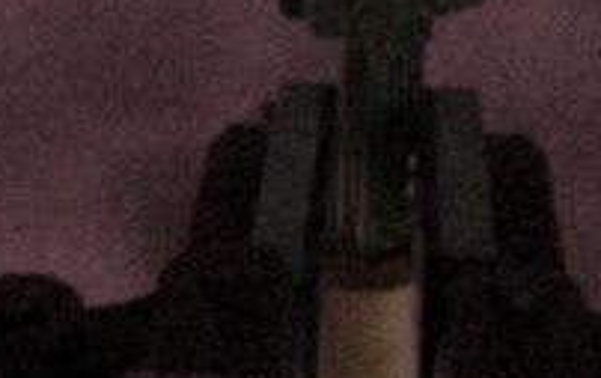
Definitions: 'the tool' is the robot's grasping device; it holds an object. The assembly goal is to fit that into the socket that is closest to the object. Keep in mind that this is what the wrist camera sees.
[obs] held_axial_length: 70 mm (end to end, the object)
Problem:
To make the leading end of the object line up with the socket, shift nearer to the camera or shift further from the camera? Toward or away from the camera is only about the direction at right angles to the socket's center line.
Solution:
further
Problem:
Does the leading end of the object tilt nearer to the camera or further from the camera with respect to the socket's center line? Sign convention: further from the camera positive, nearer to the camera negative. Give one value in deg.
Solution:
+19.7
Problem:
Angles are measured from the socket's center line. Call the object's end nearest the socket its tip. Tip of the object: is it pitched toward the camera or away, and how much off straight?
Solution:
Away, 19.7°
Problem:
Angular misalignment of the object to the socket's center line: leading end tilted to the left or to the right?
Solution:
left
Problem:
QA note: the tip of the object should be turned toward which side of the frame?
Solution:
Right
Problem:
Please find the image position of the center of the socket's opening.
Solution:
(379, 244)
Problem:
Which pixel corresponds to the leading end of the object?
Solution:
(371, 233)
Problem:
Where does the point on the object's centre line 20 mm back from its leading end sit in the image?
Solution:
(376, 130)
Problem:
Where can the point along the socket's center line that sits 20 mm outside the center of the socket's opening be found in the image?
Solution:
(361, 107)
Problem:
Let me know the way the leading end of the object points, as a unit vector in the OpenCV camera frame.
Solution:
[0.03, 0.66, 0.75]
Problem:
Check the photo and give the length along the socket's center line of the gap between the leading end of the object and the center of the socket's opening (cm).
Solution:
0.42
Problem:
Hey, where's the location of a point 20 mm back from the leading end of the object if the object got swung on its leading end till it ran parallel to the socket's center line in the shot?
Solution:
(352, 93)
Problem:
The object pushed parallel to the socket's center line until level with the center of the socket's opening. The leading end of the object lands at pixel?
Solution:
(375, 261)
